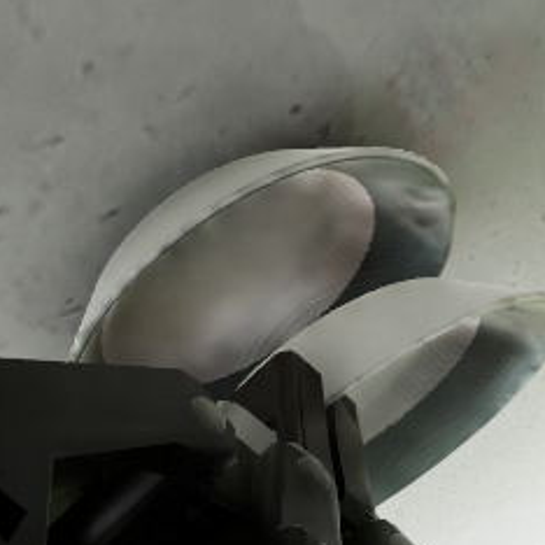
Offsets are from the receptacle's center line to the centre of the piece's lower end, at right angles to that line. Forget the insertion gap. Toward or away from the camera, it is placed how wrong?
Too far away from the camera

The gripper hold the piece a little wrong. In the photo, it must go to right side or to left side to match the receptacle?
Left side

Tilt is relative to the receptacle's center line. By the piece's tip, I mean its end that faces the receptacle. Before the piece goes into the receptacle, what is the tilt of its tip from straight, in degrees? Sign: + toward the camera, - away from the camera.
+6°
